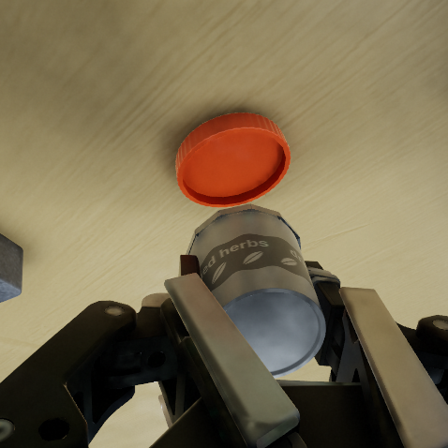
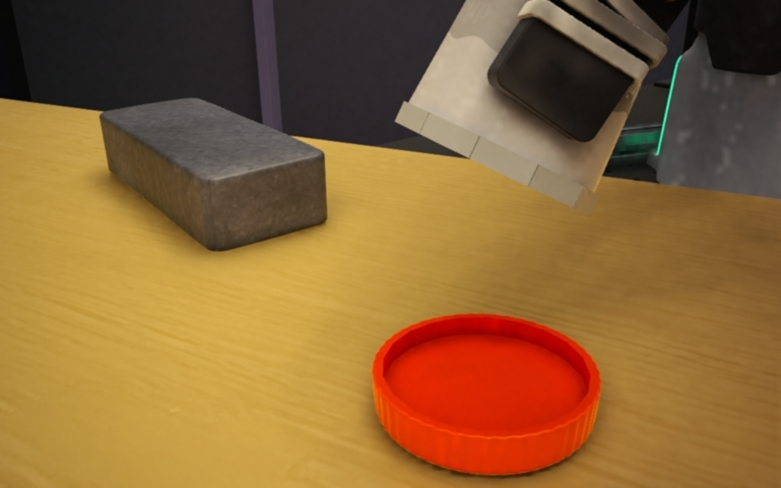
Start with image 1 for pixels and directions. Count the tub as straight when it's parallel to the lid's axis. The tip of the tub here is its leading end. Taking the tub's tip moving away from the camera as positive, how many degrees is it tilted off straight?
29°

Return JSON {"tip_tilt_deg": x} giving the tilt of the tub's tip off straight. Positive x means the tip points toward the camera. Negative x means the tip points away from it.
{"tip_tilt_deg": -29}

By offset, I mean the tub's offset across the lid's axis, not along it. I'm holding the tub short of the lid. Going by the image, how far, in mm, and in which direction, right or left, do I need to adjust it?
5 mm, right

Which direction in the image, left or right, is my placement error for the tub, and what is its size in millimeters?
Left, 5 mm

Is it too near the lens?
Yes

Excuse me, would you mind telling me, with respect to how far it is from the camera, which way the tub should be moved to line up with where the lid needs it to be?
Farther from the camera

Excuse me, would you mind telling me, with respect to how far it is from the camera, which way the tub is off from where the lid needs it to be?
Too near the camera
